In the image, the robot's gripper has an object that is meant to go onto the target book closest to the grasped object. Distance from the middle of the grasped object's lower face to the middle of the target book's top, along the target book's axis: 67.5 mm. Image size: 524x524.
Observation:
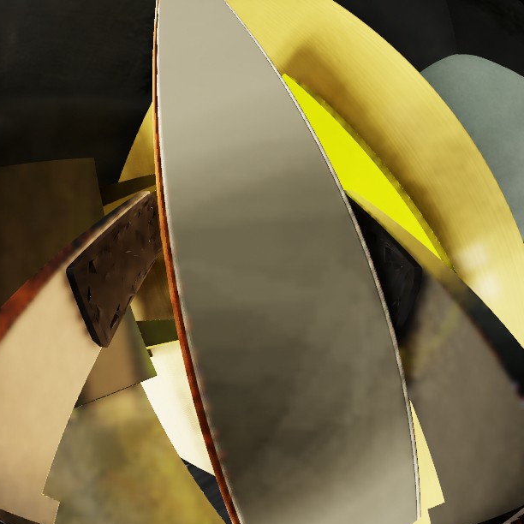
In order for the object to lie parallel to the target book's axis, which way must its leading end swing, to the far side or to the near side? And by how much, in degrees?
25.7° to the far side
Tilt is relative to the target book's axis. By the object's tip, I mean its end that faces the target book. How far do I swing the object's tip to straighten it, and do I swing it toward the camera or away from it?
25.7°, away from the camera
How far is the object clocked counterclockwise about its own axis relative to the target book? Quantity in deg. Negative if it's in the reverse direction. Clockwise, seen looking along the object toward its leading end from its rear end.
-6.4
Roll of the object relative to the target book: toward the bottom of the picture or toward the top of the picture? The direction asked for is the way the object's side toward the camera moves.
Down
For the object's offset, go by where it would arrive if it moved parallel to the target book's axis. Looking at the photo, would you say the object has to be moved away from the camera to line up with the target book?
Yes
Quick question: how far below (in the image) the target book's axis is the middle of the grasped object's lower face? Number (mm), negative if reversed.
-22.5
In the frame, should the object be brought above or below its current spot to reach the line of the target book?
Below
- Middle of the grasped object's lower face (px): (236, 226)
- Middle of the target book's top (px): (298, 251)
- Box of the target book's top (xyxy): [192, 72, 482, 405]
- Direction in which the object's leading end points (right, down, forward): [0.94, -0.16, 0.30]
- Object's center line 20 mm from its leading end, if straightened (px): (207, 229)
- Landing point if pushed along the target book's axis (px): (305, 220)
